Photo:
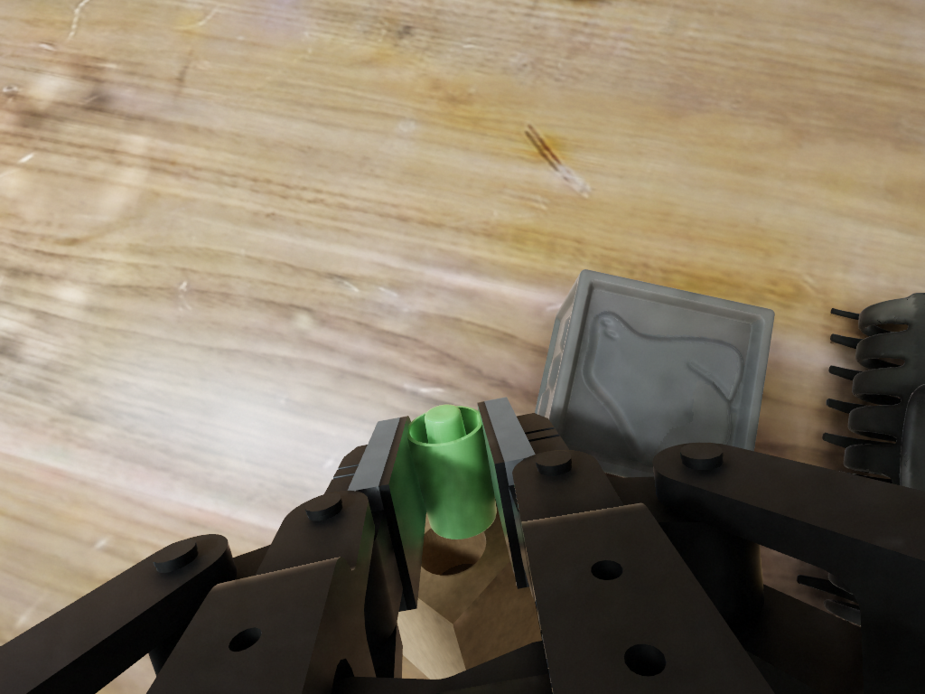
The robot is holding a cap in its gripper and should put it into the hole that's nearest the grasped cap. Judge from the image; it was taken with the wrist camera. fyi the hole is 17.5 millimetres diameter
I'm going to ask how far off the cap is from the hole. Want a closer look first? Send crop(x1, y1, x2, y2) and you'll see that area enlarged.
crop(350, 340, 610, 600)
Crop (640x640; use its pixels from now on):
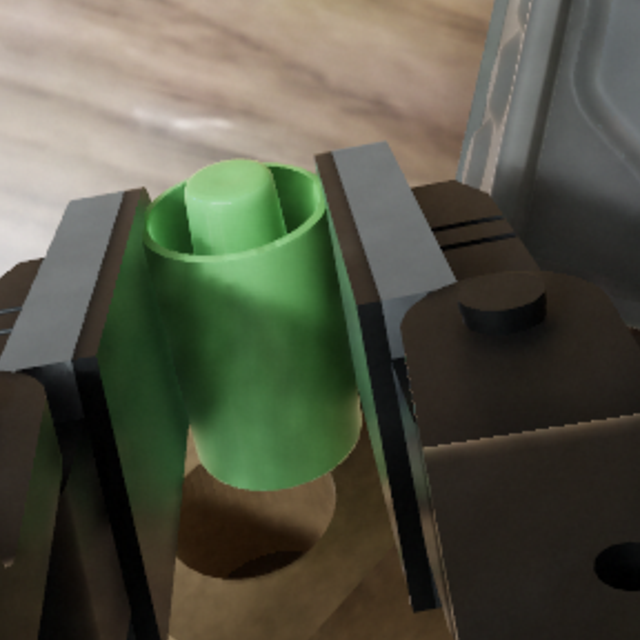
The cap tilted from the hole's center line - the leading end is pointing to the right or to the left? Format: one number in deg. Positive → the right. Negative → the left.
-2.1
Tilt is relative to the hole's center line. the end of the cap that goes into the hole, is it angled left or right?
left
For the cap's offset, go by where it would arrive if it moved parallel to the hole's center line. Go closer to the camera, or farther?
Farther.
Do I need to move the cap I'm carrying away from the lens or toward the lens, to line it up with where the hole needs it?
I need to move it away from the lens.
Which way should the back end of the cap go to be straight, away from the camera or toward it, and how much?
Toward the camera, 4.0 degrees.
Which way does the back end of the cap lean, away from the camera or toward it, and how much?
Away from the camera, 4.0 degrees.
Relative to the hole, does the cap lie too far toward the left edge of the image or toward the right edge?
It lies too far toward the right edge.
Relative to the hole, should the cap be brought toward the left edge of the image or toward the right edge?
It should be brought toward the left edge.
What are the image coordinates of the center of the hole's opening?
[249, 506]
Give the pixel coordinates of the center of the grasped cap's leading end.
[279, 432]
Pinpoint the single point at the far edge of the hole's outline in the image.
[235, 446]
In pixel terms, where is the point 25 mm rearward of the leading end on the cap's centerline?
[231, 197]
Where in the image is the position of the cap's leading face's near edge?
[295, 488]
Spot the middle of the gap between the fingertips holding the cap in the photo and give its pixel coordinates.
[252, 300]
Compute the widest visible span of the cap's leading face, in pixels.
169 px
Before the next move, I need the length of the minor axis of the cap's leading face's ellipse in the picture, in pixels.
109 px
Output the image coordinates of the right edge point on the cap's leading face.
[360, 411]
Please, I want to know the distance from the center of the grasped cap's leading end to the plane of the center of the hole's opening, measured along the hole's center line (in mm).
12 mm
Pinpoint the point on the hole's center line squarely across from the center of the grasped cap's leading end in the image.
[225, 414]
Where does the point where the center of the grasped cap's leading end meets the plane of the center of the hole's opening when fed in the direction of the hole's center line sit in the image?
[302, 525]
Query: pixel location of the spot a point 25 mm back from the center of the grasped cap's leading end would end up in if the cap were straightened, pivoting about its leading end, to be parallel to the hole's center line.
[223, 210]
